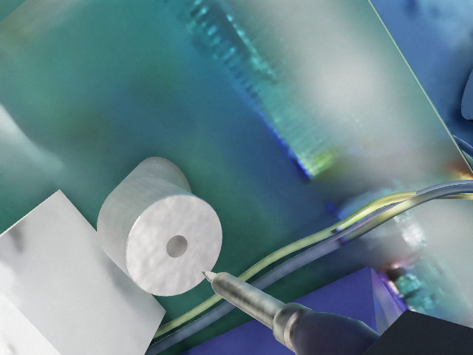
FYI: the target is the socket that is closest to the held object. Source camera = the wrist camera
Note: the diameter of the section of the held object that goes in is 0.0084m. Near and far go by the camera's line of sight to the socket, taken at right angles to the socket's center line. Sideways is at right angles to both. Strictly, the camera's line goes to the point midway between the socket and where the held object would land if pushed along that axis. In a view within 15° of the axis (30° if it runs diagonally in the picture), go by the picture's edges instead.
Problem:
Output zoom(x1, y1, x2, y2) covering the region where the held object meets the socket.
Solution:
zoom(140, 235, 260, 355)
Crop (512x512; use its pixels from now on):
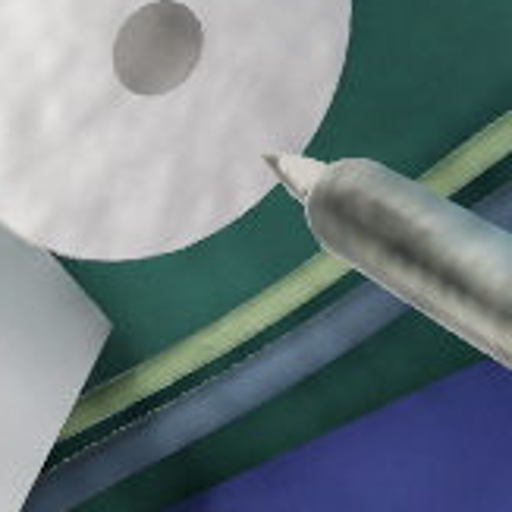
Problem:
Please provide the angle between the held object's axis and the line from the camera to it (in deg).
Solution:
30 degrees
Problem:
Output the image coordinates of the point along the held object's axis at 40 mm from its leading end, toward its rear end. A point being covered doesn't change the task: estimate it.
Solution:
(494, 290)
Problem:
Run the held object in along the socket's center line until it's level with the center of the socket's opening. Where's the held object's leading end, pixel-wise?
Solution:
(144, 62)
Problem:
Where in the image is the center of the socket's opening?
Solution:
(158, 48)
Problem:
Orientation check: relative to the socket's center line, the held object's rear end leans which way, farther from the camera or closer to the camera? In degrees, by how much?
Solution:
closer, 7 degrees
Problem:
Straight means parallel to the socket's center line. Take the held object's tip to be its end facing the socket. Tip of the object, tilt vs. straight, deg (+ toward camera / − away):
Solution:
-7°
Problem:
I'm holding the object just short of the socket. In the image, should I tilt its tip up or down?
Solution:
Up
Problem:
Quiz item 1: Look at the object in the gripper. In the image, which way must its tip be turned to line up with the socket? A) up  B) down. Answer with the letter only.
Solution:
A
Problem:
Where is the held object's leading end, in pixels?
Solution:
(266, 155)
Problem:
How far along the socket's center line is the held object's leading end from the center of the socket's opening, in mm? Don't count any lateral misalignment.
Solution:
26 mm
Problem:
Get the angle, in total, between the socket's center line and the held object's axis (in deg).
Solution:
7 degrees
